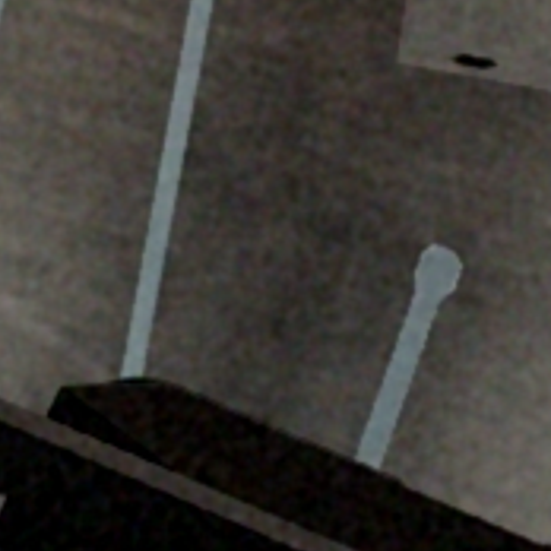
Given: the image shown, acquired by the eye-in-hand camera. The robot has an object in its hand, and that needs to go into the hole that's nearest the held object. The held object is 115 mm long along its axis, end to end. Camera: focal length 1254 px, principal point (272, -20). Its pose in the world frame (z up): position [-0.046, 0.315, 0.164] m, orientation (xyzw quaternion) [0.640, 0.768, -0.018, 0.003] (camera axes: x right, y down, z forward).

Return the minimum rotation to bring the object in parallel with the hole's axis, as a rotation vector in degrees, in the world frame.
[-3, -4, 11]
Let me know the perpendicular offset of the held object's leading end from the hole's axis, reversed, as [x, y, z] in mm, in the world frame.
[-1.6, -0.6, 5.7]
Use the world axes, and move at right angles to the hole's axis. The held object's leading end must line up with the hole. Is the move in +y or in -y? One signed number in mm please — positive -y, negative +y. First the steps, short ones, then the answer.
Move right ≈ 0.2 mm, along [-0.04, 0.99, 0.14]
Move away from the camera ≈ -5.9 mm, along [0.27, 0.14, -0.95]
y: 0.2 × 0.99 + -5.9 × 0.14 = -0.6 mm
Answer: 0.6
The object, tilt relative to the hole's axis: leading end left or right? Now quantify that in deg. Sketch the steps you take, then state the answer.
Leading end at (446, 248)
20 mm back along its center line: (382, 426)
If it were straight, that would be at (419, 439)
The difference has a component of 39.4 px left
At about 9.57 px/mm, that's 39.4 / 9.57 = 4.1 mm
Its tail end leans asin(4.1 / 20) = 12° that way, so its leading end points right
Answer: right, 12 degrees
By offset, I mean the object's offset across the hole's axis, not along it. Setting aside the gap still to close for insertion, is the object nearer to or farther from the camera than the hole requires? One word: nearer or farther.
farther
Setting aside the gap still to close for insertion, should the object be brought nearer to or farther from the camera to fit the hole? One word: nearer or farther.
nearer
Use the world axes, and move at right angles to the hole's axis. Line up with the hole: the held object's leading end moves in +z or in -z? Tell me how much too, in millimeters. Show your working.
Move right ≈ 0.2 mm, along [-0.04, 0.99, 0.14]
Move away from the camera ≈ -5.9 mm, along [0.27, 0.14, -0.95]
z: 0.2 × 0.14 + -5.9 × -0.95 = 5.6 mm
Answer: +z, 5.6 mm
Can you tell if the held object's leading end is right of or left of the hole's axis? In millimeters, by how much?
left, 0.2 mm
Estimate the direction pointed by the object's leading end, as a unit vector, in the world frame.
[-0.96, 0.20, -0.20]
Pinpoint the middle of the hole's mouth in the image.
(474, 61)
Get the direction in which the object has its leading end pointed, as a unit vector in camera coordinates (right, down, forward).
[0.37, -0.91, 0.21]
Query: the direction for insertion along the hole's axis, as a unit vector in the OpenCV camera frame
[0.18, -0.94, 0.29]
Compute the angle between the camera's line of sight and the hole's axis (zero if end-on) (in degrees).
75 degrees
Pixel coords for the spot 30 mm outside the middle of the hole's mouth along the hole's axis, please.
(435, 340)
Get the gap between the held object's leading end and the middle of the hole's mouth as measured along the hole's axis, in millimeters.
19.9 mm
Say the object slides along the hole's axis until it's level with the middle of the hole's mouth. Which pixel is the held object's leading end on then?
(470, 74)
